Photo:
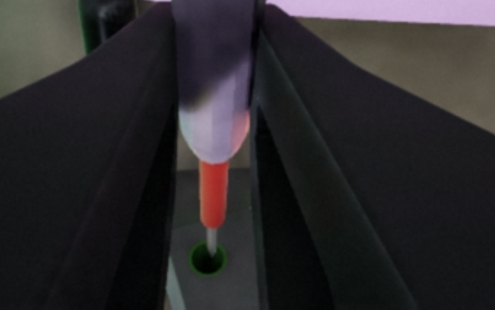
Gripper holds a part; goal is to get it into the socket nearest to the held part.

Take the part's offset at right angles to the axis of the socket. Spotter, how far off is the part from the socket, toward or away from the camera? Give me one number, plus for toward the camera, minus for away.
+1.6 mm

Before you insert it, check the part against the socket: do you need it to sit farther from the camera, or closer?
Farther

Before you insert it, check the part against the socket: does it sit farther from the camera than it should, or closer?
Closer

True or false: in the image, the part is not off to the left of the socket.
True

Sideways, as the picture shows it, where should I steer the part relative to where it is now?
Further left

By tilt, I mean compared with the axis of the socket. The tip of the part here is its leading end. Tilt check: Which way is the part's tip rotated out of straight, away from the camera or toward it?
The tip is rotated 3.5° away from the camera.

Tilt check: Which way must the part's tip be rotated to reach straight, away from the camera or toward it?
The tip must be rotated 3.5° toward the camera.
